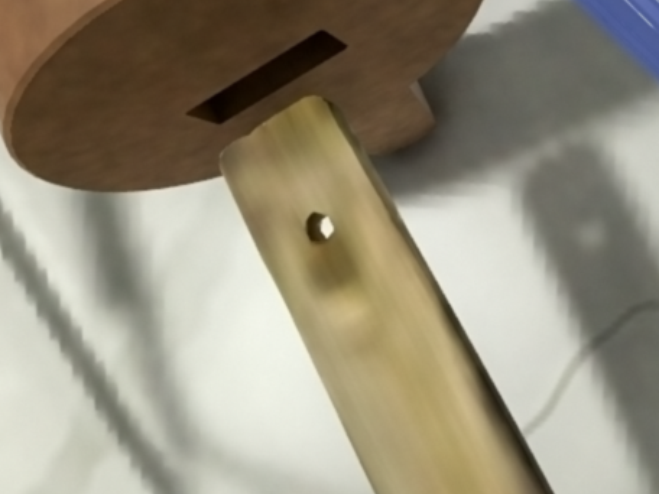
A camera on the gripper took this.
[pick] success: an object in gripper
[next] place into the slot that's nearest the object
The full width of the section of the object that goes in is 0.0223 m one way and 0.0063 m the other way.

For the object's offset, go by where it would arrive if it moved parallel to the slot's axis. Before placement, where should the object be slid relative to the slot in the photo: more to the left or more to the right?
It should be slid more to the right.
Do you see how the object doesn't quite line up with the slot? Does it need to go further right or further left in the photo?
It needs to go further right.
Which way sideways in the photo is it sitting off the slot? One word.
left
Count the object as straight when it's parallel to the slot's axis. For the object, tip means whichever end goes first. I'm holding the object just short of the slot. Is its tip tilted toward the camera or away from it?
Toward the camera.
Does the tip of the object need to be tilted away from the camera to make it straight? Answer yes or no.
yes
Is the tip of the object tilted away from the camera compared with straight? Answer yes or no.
no
